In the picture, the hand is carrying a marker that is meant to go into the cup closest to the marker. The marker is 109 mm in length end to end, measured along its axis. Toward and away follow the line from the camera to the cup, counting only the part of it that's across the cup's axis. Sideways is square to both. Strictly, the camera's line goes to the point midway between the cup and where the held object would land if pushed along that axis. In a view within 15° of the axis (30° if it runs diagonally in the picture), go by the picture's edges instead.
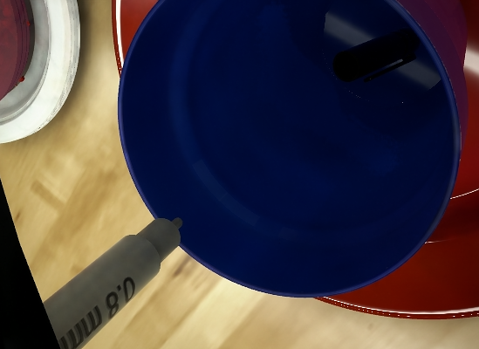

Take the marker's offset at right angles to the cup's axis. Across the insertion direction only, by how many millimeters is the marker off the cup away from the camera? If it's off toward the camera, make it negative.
+27.8 mm
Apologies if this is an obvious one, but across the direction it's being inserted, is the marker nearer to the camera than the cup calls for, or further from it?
further
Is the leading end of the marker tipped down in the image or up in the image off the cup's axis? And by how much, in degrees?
0°
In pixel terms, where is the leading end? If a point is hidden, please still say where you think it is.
(180, 220)
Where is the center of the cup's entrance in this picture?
(269, 139)
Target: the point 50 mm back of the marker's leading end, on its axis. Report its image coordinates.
(59, 328)
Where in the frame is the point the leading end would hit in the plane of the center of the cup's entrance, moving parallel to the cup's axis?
(202, 201)
